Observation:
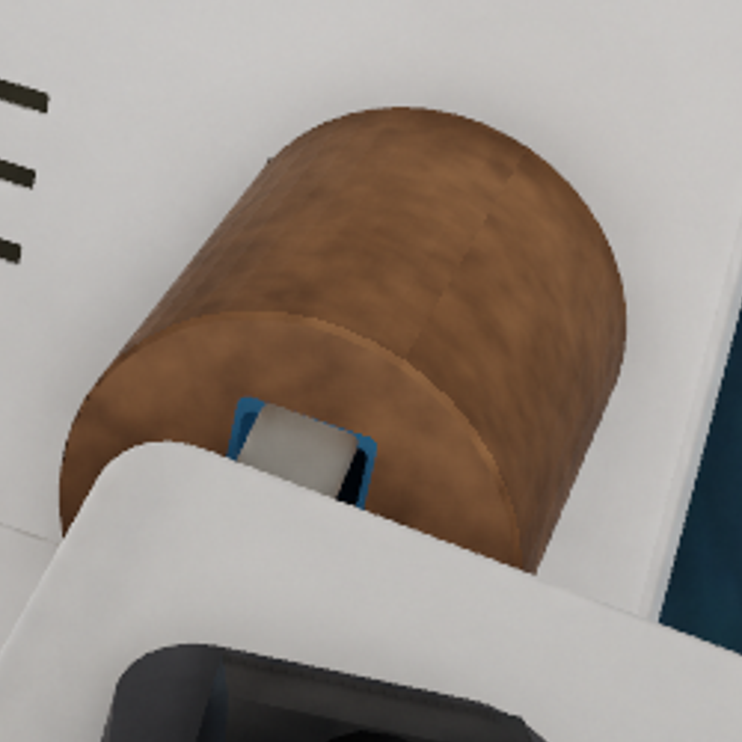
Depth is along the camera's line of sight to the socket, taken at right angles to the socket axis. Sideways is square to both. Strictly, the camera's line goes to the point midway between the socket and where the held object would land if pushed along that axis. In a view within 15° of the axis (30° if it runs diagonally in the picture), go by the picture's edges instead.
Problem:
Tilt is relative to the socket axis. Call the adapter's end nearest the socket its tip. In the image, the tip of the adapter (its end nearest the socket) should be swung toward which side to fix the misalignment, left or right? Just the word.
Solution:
right
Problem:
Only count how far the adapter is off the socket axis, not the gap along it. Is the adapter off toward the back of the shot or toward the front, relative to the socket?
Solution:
Toward the front
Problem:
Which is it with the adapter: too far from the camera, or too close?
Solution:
Too close to the camera, 4.4 mm.
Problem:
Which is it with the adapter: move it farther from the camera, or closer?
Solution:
Move it farther from the camera, 4.4 mm.
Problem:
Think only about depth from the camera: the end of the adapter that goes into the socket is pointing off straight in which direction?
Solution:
Toward the camera
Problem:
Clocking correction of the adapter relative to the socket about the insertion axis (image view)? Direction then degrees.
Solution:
CCW 4 deg
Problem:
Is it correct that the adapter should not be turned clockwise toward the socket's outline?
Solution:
Yes
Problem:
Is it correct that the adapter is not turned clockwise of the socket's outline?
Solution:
No
